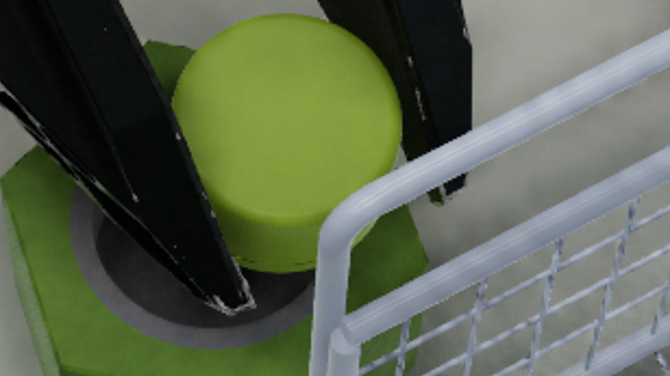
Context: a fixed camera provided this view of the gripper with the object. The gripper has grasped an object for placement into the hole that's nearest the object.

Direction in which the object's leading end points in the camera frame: [-0.01, 0.33, 0.94]
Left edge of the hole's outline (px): (91, 216)
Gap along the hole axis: 5 mm
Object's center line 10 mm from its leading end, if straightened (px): (278, 130)
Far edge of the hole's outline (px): (214, 113)
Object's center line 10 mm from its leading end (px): (282, 139)
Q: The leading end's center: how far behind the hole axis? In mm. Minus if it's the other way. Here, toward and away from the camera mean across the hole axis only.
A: 5
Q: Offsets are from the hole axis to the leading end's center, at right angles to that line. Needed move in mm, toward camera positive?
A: 5 mm
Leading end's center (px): (277, 167)
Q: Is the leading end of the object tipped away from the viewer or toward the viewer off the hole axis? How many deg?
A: Away, 7 degrees
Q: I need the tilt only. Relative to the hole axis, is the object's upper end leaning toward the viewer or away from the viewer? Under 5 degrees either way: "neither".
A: Toward
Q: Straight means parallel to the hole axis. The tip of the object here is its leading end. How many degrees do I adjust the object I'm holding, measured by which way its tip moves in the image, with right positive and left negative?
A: 3°
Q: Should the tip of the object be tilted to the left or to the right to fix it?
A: The tip should be tilted to the right.
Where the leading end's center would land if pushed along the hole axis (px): (276, 185)
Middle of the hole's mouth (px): (212, 218)
